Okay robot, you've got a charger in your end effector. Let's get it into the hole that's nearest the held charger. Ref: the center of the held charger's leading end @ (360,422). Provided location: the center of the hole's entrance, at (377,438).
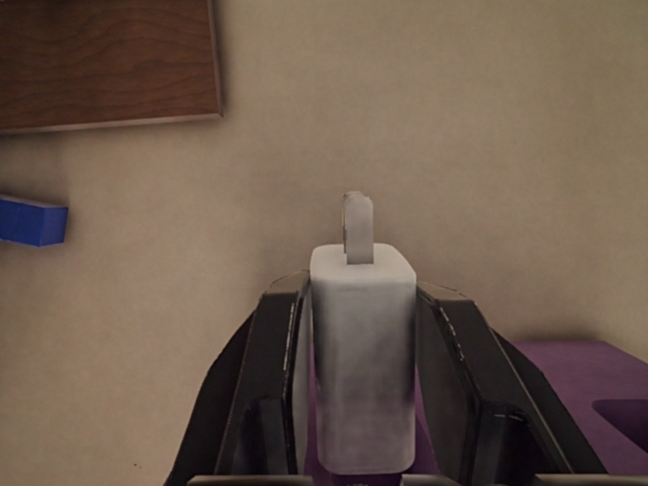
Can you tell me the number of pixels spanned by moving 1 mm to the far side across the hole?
2.1
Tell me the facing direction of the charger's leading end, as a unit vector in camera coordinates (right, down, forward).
[0.03, 0.98, 0.18]
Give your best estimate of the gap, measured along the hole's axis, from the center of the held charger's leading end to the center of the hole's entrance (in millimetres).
5
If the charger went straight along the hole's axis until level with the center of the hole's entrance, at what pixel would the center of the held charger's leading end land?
(360,438)
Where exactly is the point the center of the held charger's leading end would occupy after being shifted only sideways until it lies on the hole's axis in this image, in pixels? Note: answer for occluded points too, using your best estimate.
(377,422)
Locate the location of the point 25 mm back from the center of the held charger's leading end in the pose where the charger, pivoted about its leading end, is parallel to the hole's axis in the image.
(360,331)
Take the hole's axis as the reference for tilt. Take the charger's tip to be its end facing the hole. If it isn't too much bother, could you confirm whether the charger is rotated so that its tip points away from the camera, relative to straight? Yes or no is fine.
Yes
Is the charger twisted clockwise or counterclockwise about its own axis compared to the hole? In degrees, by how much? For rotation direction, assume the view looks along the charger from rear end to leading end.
1° counterclockwise
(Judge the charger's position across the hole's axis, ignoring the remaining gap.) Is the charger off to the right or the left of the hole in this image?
The left
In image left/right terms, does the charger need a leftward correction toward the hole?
No
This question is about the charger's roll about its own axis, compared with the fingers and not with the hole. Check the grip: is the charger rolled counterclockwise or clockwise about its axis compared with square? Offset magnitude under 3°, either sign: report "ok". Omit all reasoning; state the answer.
ok
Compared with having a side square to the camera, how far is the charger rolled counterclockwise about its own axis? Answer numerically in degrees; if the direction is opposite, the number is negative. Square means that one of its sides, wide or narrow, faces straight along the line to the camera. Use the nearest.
5
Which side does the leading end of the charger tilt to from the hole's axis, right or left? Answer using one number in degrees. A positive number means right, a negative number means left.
1
